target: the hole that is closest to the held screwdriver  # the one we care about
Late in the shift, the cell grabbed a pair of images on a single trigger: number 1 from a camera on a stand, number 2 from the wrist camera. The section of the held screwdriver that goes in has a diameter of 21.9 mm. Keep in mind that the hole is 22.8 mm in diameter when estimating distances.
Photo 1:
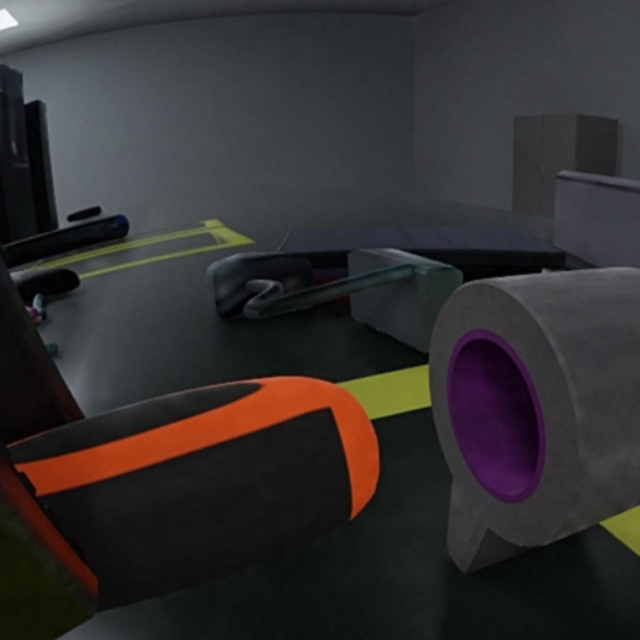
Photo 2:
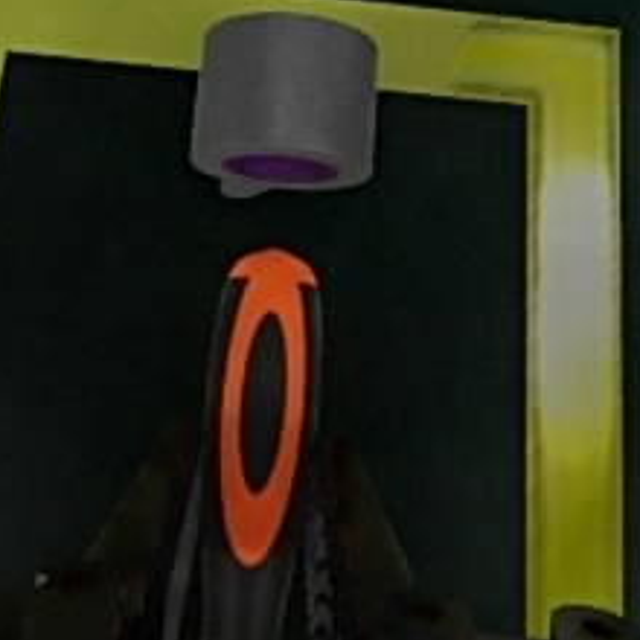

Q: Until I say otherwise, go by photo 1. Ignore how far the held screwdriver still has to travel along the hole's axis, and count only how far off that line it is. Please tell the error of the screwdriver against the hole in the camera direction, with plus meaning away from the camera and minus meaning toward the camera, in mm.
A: -1 mm

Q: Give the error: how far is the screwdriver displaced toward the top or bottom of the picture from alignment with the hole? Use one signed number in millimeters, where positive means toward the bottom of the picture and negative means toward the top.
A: -1 mm

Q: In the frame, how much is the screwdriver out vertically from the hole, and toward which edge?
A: 1 mm, toward the top edge
